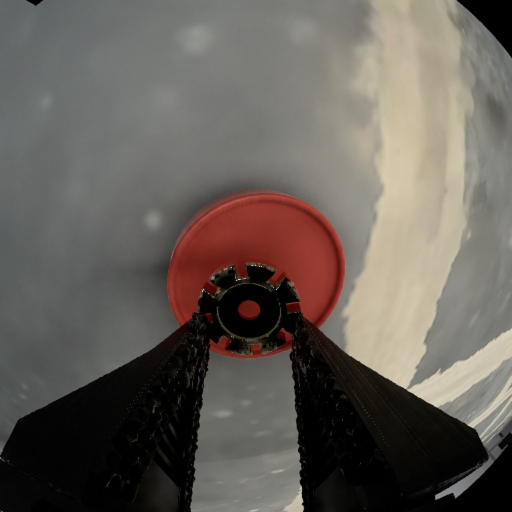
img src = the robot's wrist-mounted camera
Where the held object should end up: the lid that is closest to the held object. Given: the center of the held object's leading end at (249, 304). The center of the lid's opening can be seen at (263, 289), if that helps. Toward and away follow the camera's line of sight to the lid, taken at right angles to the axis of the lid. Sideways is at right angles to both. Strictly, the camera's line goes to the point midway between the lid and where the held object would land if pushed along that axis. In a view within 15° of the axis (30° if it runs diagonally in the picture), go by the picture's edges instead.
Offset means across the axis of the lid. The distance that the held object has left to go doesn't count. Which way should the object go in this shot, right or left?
It should go right.
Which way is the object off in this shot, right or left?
It's off to the left.
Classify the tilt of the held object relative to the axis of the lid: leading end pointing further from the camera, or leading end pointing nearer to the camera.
further
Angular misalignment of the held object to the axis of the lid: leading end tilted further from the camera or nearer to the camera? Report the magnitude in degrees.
further, 11°
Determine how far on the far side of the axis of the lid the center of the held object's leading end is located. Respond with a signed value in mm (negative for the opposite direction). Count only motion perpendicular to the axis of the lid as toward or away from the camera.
-12.0
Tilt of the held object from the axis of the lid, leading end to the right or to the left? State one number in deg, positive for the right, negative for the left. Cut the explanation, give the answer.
10
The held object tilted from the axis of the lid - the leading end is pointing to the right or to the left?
right
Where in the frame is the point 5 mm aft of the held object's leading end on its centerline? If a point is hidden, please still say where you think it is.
(249, 310)
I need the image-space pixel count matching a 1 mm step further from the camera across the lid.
1.8
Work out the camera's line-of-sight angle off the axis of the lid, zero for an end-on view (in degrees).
31°
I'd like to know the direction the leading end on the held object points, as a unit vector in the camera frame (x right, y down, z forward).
[0.01, -0.26, 0.97]
